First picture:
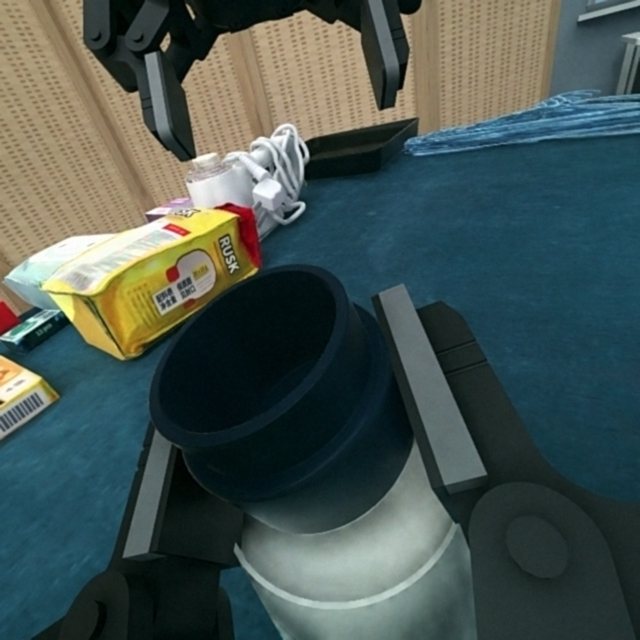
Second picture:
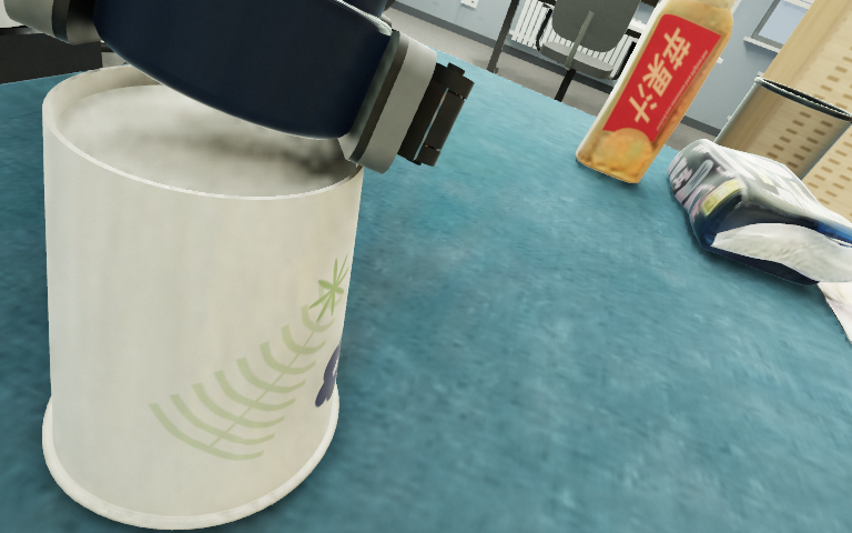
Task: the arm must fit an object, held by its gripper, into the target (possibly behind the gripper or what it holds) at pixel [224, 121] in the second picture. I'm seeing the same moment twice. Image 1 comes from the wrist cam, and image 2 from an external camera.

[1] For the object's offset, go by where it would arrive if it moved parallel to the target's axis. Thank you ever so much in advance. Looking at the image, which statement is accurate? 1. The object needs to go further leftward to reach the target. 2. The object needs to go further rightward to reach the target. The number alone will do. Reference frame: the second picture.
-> 1
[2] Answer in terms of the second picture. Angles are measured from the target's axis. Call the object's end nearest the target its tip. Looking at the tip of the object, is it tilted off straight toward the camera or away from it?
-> Toward
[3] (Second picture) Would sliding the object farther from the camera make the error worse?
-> No
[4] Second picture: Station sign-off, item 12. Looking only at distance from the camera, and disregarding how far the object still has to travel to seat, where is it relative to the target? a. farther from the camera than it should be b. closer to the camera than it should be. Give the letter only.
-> b
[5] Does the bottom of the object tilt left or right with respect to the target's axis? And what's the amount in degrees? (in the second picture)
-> 13° left
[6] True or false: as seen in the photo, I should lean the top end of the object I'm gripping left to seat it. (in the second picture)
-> True
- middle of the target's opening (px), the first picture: [337, 458]
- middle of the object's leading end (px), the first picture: [321, 427]
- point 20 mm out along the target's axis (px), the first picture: [317, 398]
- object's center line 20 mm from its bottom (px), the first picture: [276, 375]
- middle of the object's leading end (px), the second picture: [235, 84]
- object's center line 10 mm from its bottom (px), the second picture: [253, 27]
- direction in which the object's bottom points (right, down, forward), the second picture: [-0.46, 0.80, 0.38]
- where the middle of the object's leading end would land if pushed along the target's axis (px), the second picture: [231, 129]
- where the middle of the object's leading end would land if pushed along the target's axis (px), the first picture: [329, 449]
